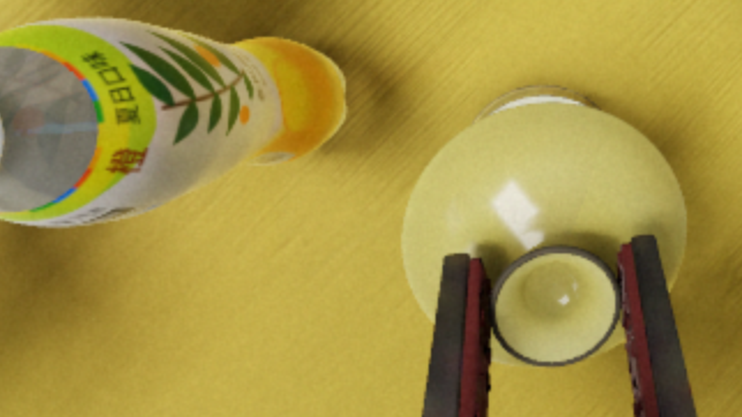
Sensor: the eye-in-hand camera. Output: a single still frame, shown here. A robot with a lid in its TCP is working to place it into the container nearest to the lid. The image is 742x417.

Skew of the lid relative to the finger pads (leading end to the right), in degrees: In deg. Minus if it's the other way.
-3
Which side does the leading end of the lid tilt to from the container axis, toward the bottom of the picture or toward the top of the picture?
Up
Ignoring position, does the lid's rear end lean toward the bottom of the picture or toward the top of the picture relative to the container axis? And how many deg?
9° down
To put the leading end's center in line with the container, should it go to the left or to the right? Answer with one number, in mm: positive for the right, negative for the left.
-1
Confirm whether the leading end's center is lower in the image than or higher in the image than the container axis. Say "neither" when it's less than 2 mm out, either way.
Higher
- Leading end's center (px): (549,238)
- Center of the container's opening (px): (544,183)
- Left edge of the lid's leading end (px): (403,245)
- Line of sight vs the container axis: 12°
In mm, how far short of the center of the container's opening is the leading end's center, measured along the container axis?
Hard to tell when looking along the axis: probably 116 to 145 mm. A look from the side would help.
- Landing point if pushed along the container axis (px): (546,157)
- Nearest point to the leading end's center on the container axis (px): (546,288)
